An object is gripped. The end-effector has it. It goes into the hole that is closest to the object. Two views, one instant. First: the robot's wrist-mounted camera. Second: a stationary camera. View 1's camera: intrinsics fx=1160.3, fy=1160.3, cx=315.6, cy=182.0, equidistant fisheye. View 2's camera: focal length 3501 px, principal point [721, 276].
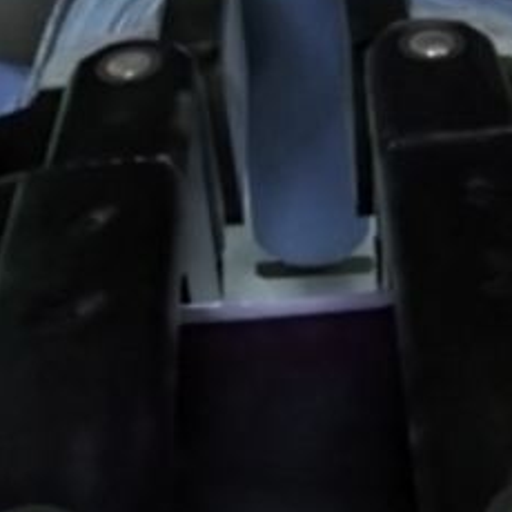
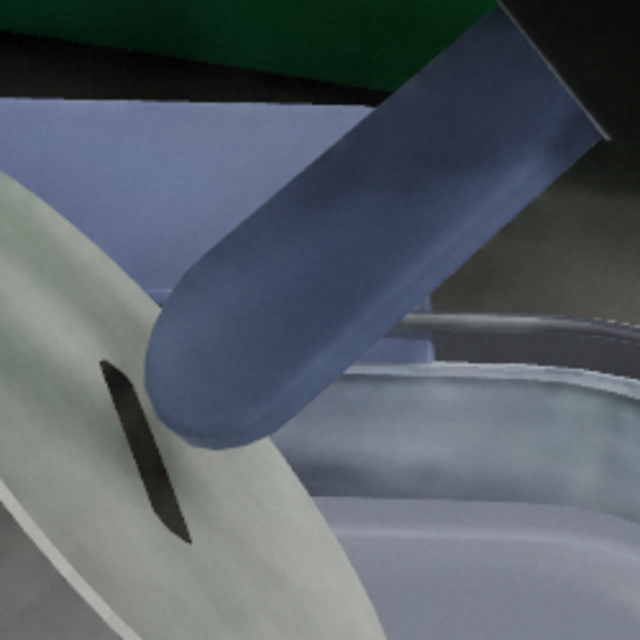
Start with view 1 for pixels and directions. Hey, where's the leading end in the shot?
[314, 261]
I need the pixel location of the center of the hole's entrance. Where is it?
[314, 267]
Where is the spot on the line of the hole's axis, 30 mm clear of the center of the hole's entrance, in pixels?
[311, 107]
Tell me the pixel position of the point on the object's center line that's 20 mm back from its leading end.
[304, 155]
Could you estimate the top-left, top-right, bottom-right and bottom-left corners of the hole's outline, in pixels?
[255, 261], [372, 254], [375, 273], [255, 279]
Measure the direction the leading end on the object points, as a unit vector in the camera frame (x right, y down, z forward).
[0.07, 0.78, 0.62]
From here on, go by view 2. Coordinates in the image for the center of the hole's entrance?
[144, 448]
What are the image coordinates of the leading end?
[158, 412]
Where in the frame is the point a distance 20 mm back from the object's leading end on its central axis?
[382, 223]
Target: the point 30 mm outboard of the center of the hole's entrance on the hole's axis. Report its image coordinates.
[482, 175]
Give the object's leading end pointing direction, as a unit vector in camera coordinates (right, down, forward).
[-0.76, 0.64, 0.08]
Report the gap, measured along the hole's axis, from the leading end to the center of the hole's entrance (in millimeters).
2.6
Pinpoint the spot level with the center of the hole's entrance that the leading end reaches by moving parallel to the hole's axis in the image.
[129, 436]
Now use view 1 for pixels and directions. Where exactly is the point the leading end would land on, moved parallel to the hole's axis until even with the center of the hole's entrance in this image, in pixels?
[315, 274]
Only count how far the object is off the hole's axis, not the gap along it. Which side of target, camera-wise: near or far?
Near.
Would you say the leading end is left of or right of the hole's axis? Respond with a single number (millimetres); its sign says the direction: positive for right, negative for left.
0.0
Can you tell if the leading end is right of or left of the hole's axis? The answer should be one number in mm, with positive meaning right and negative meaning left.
0.0
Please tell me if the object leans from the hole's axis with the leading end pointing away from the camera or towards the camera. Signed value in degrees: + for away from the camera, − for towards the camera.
-0.9
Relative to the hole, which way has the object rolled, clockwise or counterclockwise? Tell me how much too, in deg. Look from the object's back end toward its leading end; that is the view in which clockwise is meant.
1.3 degrees clockwise
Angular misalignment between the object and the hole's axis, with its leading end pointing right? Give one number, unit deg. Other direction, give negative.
+3.2
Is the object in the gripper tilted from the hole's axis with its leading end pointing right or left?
right
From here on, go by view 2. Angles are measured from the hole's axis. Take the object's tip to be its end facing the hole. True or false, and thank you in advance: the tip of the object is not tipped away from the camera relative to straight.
True
